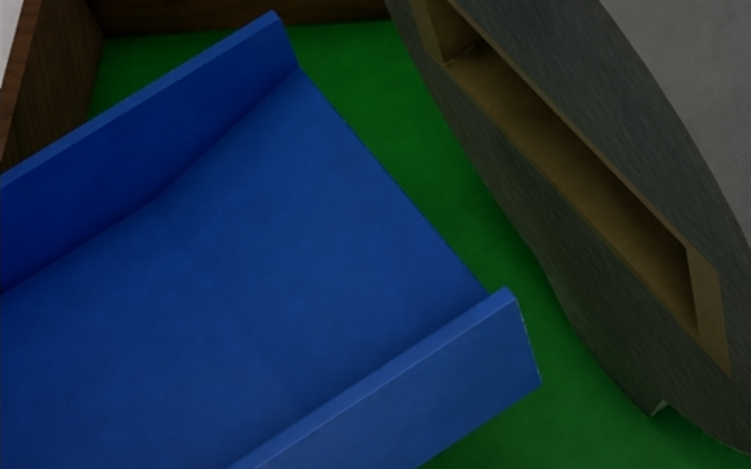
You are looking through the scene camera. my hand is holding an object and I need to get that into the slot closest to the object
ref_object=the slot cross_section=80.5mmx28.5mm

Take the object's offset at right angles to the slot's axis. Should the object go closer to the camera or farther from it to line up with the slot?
Farther

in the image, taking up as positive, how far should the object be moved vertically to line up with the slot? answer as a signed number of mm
-8.1 mm

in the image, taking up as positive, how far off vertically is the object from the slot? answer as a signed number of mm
+8.1 mm

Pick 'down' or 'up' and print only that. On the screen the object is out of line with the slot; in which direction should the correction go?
down
